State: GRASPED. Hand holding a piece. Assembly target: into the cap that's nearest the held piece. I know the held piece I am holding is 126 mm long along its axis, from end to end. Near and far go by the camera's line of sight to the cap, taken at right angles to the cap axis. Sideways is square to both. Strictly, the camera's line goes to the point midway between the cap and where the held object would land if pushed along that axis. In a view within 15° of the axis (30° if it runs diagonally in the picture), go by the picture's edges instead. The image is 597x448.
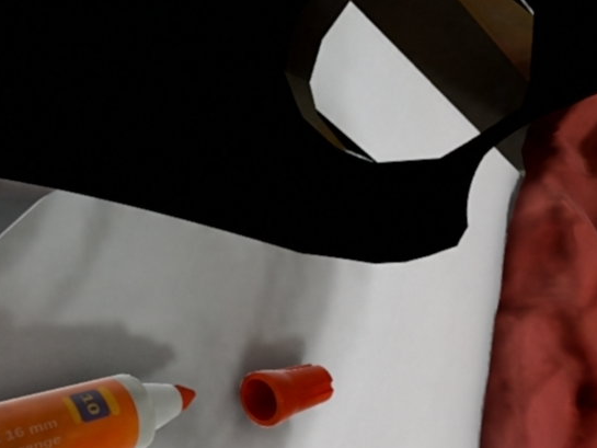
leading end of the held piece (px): (194, 393)
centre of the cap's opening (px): (259, 399)
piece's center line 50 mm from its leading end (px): (21, 443)
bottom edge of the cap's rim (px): (267, 420)
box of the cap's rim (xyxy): [243, 379, 276, 420]
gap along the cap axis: 2.78 cm
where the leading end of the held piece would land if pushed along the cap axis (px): (266, 374)
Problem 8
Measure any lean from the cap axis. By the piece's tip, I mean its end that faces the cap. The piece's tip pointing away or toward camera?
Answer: away
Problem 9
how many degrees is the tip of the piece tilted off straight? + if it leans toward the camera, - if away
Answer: -4°
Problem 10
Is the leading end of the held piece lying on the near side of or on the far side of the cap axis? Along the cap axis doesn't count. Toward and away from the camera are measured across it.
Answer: near side
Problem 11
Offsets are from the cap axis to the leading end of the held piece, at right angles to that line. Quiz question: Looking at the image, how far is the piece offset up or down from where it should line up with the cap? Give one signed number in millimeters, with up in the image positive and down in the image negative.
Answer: +5.8 mm
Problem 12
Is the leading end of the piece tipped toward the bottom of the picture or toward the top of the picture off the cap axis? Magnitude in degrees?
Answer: up, 1°
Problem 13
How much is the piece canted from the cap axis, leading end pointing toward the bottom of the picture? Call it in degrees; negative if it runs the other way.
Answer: -1
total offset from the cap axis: 0.80 cm
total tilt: 4°
